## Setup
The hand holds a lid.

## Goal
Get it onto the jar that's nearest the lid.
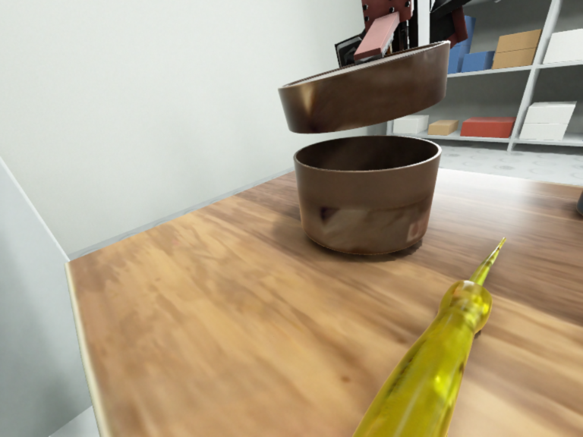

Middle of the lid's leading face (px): (359, 109)
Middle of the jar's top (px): (361, 149)
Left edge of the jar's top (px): (294, 152)
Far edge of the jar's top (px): (361, 135)
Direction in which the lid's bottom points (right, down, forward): [0.24, 0.83, 0.49]
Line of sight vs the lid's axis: 80°
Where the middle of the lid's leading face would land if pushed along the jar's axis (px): (358, 148)
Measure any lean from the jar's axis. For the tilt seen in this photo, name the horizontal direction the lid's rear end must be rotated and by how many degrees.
Right, 7°
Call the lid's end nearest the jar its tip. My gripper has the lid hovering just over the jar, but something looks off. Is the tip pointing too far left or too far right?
Too far right.
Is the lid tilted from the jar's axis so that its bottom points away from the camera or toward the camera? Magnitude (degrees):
Away, 4°
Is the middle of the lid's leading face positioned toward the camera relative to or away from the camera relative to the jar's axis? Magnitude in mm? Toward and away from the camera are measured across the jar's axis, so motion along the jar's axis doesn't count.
Unclear from this view: somewhere between 3 mm toward and 10 mm away. A closer look or another angle would help.
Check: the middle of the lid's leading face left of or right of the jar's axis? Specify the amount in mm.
Left, 2 mm
